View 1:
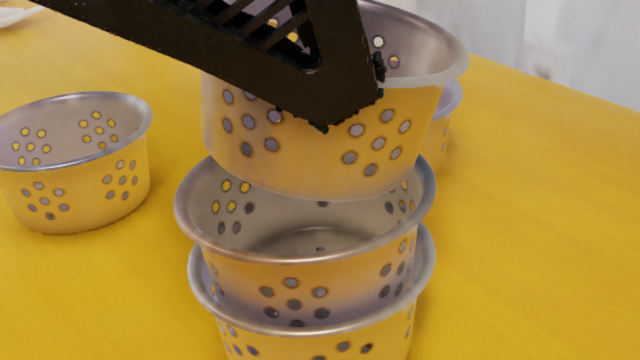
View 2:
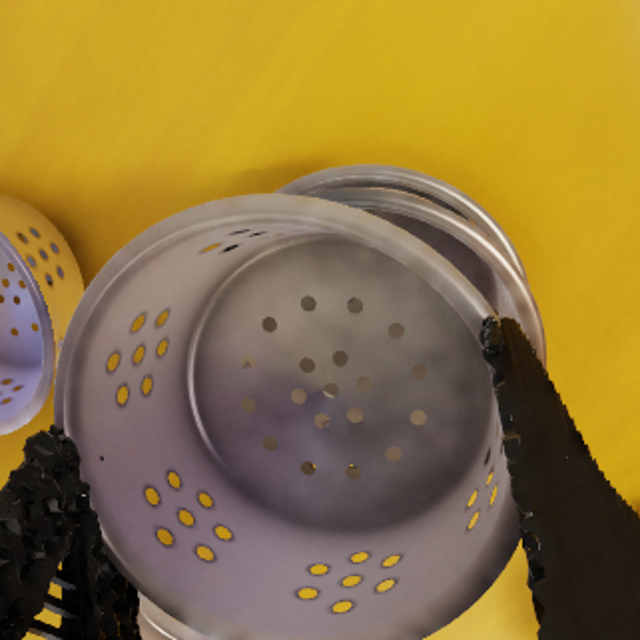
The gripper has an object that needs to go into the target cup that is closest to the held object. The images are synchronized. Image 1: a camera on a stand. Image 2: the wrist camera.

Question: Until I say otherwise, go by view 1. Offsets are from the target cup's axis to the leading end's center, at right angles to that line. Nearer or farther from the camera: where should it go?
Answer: nearer
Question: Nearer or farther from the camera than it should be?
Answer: farther
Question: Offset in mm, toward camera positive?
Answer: -4 mm
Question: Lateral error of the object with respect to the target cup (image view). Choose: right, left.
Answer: Right
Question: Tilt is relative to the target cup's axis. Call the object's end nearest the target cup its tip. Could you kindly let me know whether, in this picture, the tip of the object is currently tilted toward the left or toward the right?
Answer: The tip is tilted toward the left.
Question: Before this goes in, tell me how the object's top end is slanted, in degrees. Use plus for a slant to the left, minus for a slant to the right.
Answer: -13°
